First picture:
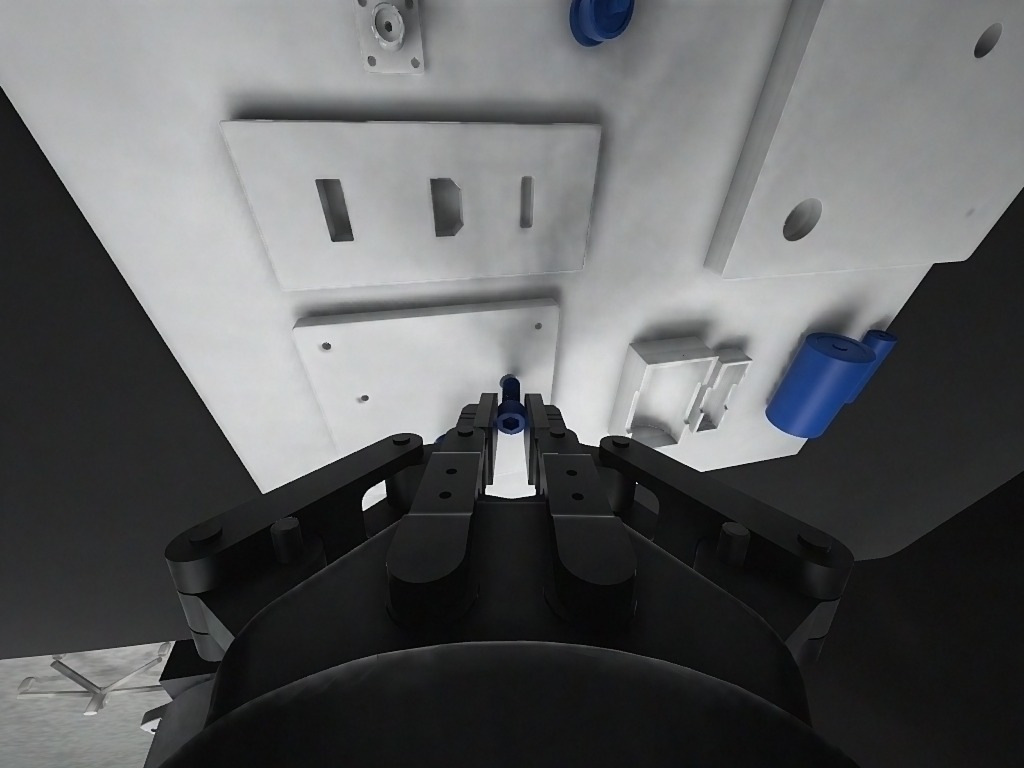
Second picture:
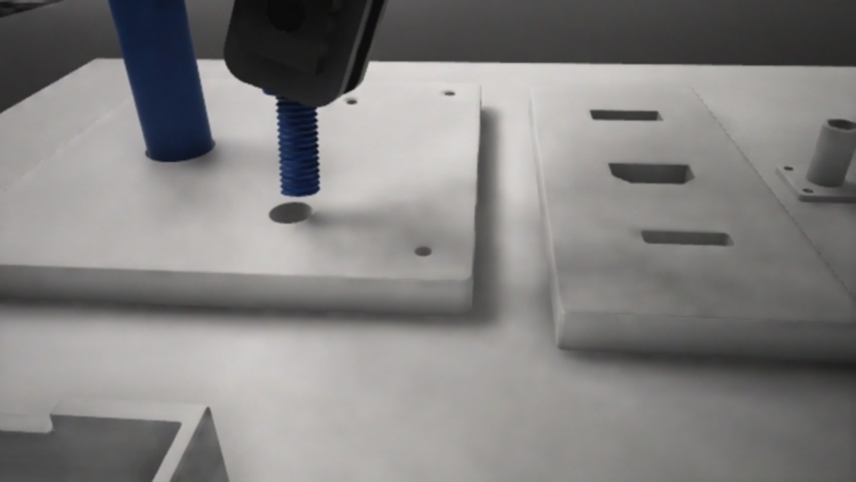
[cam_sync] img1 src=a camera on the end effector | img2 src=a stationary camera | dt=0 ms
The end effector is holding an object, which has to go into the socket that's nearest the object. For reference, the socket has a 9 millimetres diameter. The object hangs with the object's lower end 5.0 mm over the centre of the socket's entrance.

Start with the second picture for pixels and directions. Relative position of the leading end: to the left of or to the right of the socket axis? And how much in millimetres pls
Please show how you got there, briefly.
Leading end at (300, 191), socket at (291, 212)
Gap along the axis ≈ 5.0 mm
Pushed straight in, it lands at (303, 212)
Its miss has a component of 11.9 px to the right
Scale that way ≈ 4.76 px/mm
Offset = 11.9 / 4.76 = 2.5 mm
Answer: right, 2.5 mm

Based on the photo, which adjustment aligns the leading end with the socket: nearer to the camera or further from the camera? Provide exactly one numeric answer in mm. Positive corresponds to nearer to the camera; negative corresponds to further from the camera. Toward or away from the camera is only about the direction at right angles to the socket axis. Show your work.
The second picture: leading end at (300, 191), socket at (291, 212)
The first picture: leading end at (511, 383), socket at (508, 381)
Let g be the gap along the axis, d the offset away from the second picture's camera, and s the offset to the right in the second picture
s ≈ 2.5 mm
In the second picture it looks 4.0 mm out along the axis: 0.88 g + 0.48 d = 4.0
In the first picture it looks 0.9 mm across the axis (right is positive): -1.0 d - 0.03 s = 0.9
Solving: g = 5.1 mm, d = -1.0 mm
Answer: -1.0

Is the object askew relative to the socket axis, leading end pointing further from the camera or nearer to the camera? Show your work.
If it were straight, the object would be seen about 63° from end-on
It's seen about 75° from end-on
Its rear end leans 75 - 63 = 12° further from the camera, so its leading end points nearer to the camera
Answer: nearer
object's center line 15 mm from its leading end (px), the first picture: (511, 403)
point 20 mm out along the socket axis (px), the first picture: (518, 408)
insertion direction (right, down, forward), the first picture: [-0.22, -0.60, 0.77]
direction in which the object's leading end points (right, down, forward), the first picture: [0.00, -0.60, 0.80]
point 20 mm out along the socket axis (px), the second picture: (278, 124)
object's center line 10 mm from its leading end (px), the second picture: (298, 144)
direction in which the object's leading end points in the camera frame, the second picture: [-0.02, 0.94, 0.33]
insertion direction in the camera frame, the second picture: [0.01, 0.85, 0.53]
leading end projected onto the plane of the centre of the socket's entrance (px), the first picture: (509, 377)
